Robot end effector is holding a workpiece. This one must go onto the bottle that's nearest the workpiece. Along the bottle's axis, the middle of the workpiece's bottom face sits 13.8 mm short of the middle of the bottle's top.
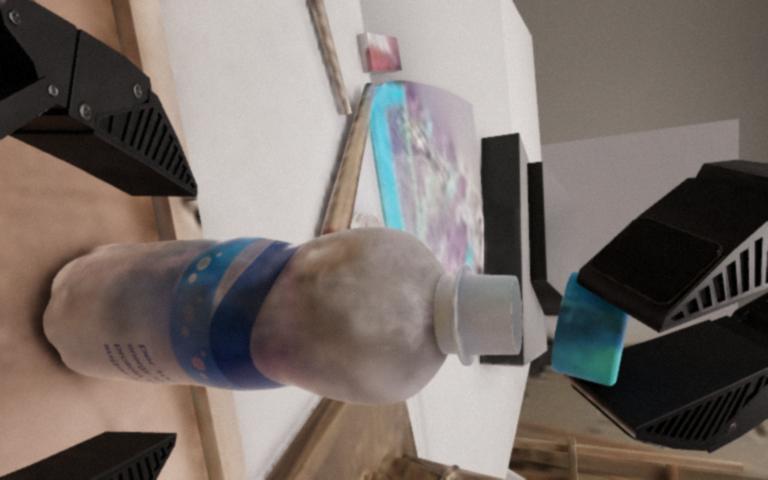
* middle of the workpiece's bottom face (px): (563, 320)
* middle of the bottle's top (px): (516, 314)
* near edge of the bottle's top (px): (510, 314)
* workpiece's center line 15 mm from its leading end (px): (617, 333)
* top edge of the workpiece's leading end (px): (573, 271)
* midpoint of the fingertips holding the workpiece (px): (605, 352)
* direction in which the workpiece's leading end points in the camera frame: [-0.86, -0.17, 0.48]
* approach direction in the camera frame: [-0.91, 0.06, 0.41]
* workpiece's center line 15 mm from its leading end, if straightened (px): (617, 321)
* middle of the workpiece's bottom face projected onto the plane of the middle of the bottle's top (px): (517, 320)
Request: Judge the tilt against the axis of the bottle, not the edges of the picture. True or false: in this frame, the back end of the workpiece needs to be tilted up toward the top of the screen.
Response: True
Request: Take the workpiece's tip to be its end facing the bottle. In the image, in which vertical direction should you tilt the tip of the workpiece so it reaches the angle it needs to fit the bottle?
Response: Down
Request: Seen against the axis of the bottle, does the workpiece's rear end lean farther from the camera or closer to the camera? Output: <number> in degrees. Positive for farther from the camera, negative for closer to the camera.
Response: -3
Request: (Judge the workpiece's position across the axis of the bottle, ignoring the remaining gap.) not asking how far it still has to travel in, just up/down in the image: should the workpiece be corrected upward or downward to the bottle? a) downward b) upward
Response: b
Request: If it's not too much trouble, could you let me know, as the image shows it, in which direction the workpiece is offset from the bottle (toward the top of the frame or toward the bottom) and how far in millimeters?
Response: Toward the bottom of the frame, 1.8 mm
